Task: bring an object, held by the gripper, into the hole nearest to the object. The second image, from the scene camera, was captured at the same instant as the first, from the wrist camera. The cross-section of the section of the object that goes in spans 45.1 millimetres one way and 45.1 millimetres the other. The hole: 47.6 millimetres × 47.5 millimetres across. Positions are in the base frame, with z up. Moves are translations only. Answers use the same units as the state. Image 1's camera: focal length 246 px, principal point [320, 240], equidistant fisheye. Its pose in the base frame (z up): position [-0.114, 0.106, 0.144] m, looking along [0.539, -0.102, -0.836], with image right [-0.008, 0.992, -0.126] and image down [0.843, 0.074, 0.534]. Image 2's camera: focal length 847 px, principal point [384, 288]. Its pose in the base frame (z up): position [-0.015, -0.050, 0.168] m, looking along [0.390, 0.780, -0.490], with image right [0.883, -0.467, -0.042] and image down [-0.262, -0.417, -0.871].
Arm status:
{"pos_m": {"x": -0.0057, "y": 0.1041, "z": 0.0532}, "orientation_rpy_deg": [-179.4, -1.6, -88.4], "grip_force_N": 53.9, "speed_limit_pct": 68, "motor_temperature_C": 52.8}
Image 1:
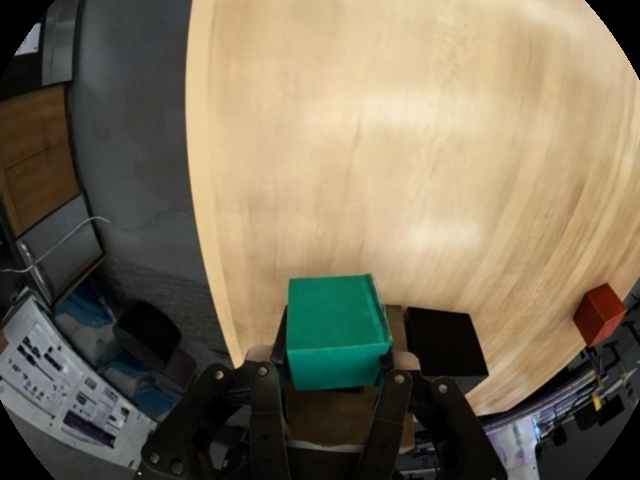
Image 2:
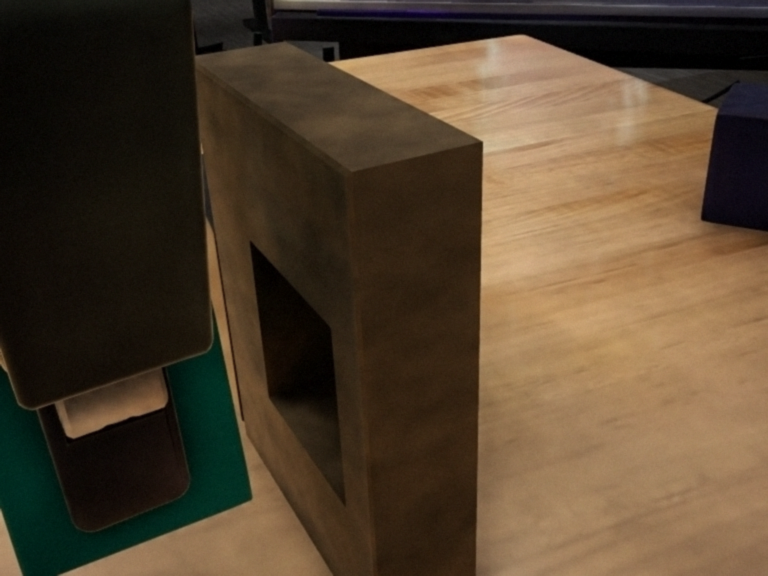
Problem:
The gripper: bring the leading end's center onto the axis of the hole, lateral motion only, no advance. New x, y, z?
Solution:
{"x": -0.0057, "y": 0.1039, "z": 0.0450}
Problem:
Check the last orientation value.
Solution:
[-179.4, -1.6, -88.4]
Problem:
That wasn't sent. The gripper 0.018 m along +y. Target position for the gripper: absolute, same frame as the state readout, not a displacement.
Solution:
{"x": -0.0057, "y": 0.1221, "z": 0.0532}
